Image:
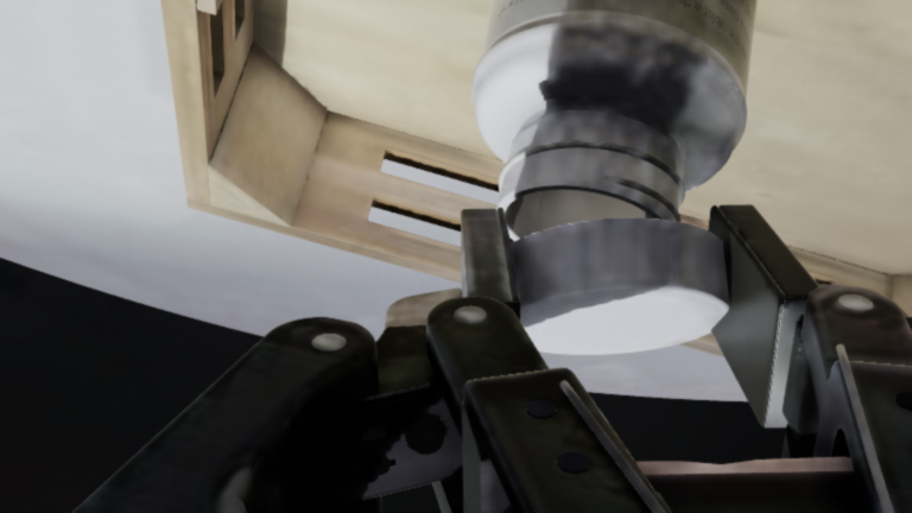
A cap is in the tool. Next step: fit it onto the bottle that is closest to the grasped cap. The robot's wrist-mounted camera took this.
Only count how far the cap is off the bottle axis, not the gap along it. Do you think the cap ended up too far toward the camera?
Yes
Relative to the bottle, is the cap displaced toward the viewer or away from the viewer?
Toward the viewer
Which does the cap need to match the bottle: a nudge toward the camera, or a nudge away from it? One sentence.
It needs a nudge away from the camera.
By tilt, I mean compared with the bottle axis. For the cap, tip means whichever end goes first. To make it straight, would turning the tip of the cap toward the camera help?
No
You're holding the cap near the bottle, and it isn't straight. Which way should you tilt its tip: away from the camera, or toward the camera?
away
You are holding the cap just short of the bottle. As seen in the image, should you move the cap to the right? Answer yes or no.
No
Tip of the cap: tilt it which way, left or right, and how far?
13° to the right
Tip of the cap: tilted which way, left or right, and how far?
13° to the left
